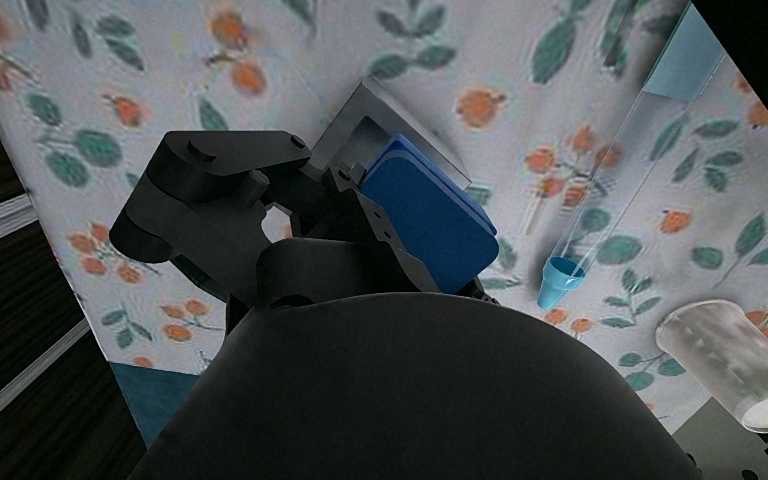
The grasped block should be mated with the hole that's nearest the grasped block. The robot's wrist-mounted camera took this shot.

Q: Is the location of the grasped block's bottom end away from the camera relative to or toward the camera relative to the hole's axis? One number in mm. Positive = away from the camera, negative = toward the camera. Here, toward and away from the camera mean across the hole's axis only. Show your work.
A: Leading end at [403, 214], hole at [374, 187]
Gap along the axis ≈ 39.7 mm
Pushed straight in, it lands at [403, 187]
Its miss has a component of 3.0 px toward the camera
Scale that way ≈ 1.42 px/mm
Offset = 3.0 / 1.42 = 2.1 mm
Answer: -2.1
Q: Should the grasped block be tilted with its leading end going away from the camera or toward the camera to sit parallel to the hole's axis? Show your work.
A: If it were straight, the grasped block would be seen about 26° from end-on
It's seen about 20° from end-on
Its tail end leans 26 - 20 = 6° toward the camera, so its leading end points away from the camera
Answer: toward
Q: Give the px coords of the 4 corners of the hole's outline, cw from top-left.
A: [365, 113], [445, 183], [380, 246], [305, 190]
